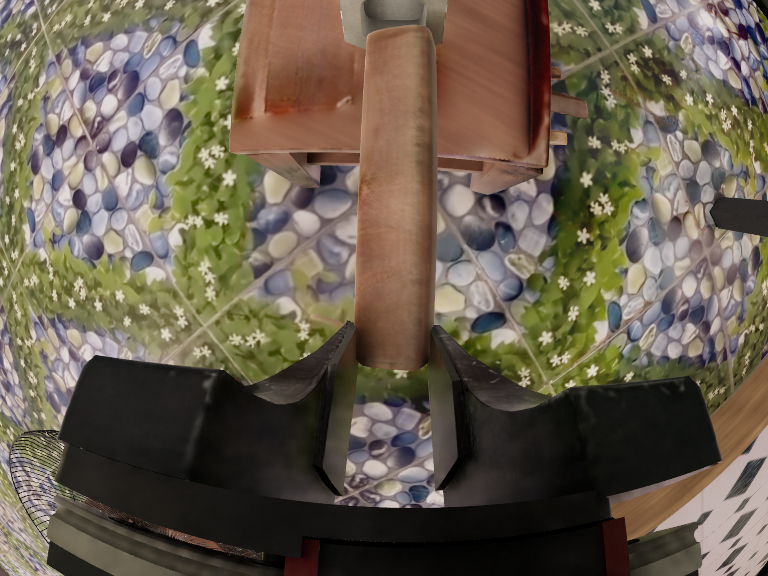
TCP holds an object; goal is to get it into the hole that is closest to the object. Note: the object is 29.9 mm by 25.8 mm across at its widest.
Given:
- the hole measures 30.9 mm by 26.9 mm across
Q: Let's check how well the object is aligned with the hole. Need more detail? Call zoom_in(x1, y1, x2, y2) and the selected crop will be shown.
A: zoom_in(250, 0, 610, 360)
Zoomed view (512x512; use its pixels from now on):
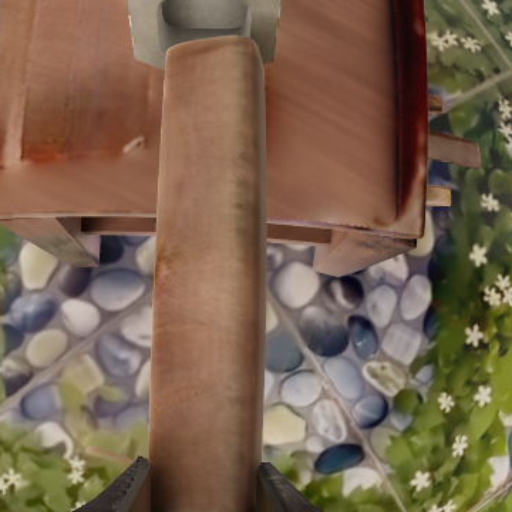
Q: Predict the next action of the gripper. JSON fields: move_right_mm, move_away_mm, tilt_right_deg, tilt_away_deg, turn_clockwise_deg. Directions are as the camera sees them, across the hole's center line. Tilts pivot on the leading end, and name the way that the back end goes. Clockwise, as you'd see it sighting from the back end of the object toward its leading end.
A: {"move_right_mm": -4.3, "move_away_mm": -6.1, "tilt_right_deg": 1, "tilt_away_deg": -13, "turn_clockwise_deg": 15}
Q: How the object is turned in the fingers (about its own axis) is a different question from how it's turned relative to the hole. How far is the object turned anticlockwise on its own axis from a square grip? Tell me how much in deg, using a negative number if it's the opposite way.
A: 15
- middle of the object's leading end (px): (216,56)
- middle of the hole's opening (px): (203,28)
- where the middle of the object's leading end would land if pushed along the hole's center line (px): (216,42)
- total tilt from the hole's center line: 13°
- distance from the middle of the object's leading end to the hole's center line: 7.4 mm
